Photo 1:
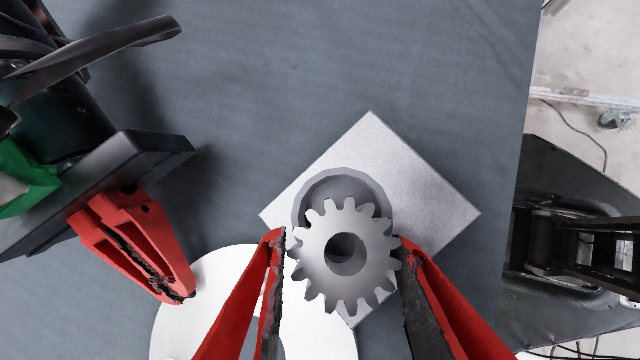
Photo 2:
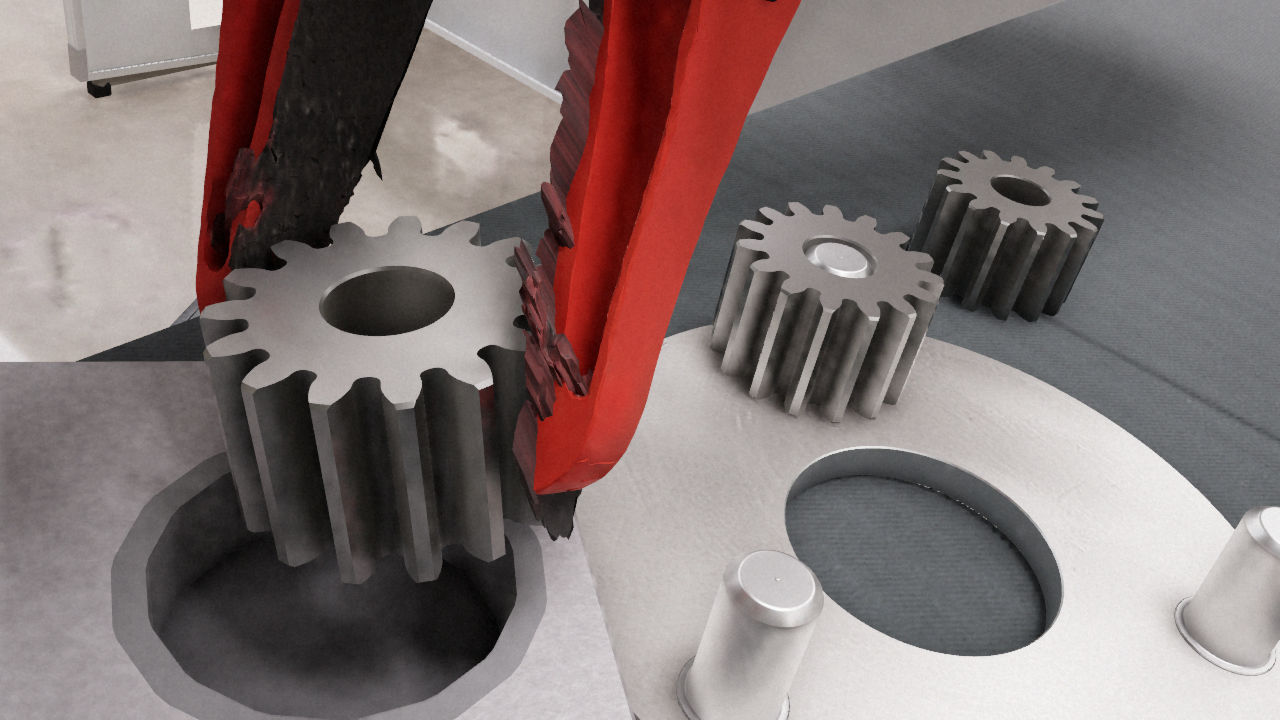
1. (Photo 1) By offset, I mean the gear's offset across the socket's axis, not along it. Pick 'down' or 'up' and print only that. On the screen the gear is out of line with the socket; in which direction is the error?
down

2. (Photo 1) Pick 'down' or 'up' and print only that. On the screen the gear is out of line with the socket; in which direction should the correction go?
up

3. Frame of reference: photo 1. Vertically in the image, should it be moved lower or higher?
Higher

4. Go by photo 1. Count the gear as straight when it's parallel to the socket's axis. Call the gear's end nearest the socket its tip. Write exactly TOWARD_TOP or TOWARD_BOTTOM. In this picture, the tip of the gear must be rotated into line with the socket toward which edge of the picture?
TOWARD_TOP

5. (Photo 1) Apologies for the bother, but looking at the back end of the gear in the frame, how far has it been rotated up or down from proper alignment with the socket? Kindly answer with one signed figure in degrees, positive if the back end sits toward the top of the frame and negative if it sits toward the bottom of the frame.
+3°

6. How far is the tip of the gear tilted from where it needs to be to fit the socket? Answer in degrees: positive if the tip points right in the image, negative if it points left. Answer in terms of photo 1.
-10°
